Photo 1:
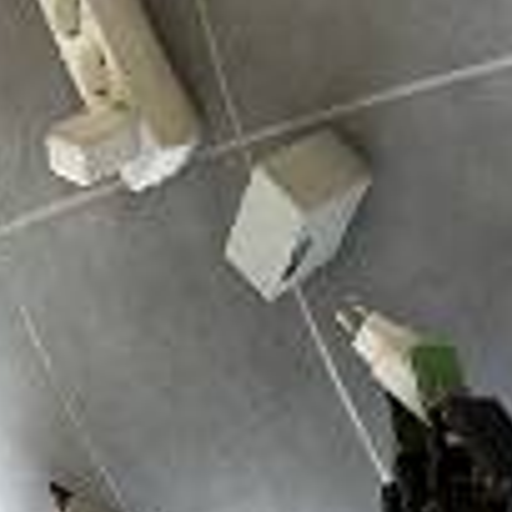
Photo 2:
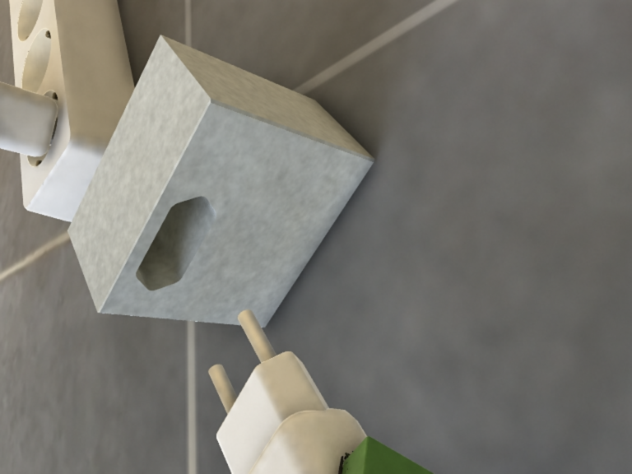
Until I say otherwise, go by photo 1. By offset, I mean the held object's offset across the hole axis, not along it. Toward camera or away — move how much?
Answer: 5.6 mm toward the camera.
